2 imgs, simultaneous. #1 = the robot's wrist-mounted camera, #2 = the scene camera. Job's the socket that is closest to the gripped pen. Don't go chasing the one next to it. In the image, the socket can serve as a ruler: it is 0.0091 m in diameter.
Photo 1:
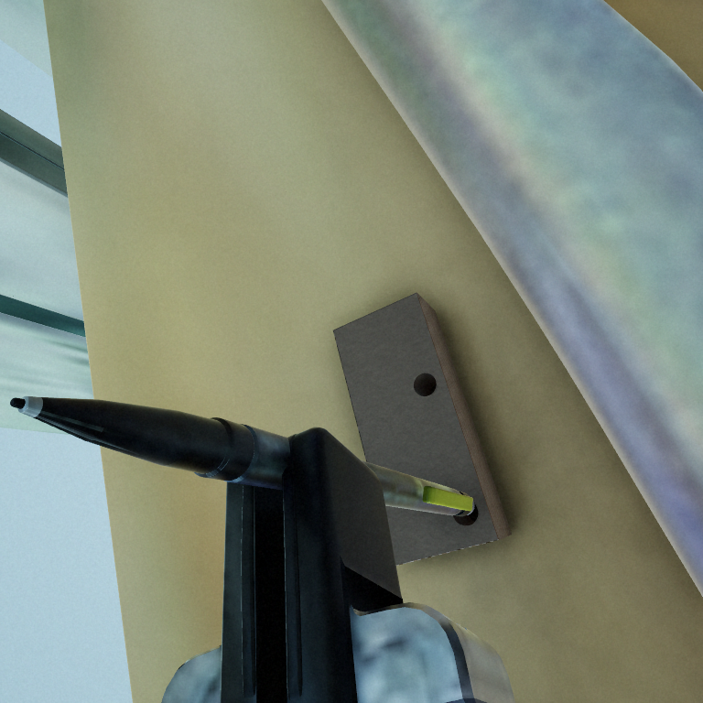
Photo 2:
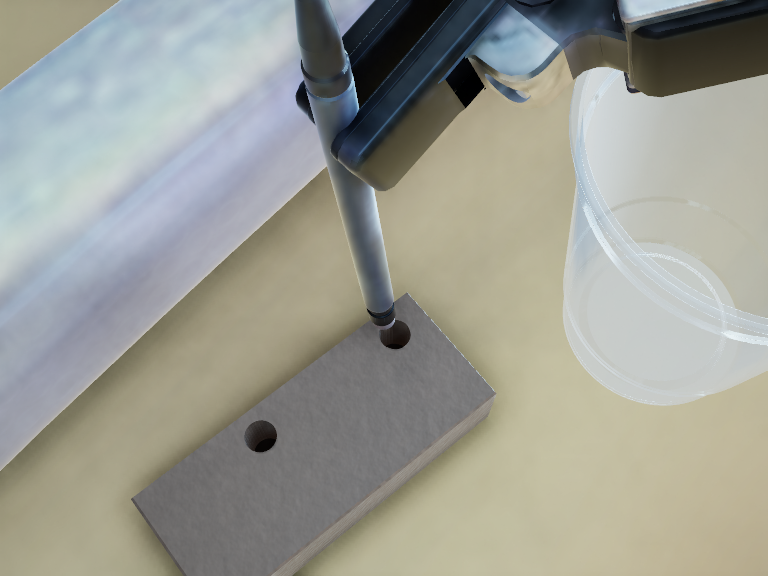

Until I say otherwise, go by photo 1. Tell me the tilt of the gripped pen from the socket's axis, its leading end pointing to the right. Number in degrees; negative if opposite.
1
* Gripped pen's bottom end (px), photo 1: (465, 505)
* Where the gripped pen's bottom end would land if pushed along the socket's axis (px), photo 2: (383, 330)
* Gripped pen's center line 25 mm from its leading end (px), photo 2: (376, 288)
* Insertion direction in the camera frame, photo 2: [0.00, 0.39, 0.92]

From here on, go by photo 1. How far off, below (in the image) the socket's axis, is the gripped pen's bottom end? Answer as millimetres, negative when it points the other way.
-2.4
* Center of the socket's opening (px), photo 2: (394, 334)
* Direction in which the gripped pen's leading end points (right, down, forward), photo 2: [0.07, 0.35, 0.93]
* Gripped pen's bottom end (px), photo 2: (383, 319)
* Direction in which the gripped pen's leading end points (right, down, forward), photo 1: [0.45, 0.31, 0.84]
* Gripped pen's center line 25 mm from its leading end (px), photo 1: (442, 499)
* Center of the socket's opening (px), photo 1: (464, 511)

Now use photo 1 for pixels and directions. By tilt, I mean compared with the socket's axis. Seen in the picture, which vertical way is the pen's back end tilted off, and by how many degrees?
Up, 5°

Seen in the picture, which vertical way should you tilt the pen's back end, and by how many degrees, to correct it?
Down, 5°
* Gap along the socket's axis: 8.5 mm
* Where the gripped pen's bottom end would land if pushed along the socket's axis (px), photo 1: (471, 504)
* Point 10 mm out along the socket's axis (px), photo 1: (457, 513)

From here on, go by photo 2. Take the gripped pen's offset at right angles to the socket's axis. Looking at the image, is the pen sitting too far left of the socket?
Yes
